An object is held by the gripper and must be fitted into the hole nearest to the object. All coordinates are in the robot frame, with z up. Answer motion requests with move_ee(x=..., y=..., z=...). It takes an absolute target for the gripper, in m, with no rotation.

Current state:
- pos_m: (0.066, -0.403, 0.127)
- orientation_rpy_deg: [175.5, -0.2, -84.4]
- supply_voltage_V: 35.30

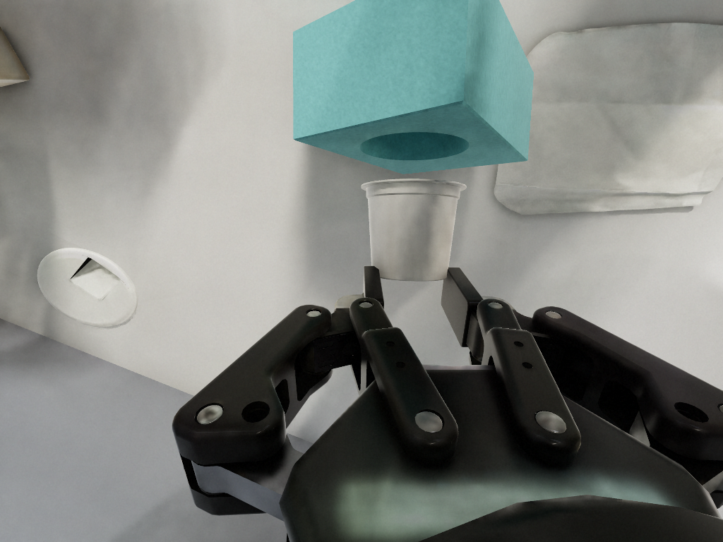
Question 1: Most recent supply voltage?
35.30 V
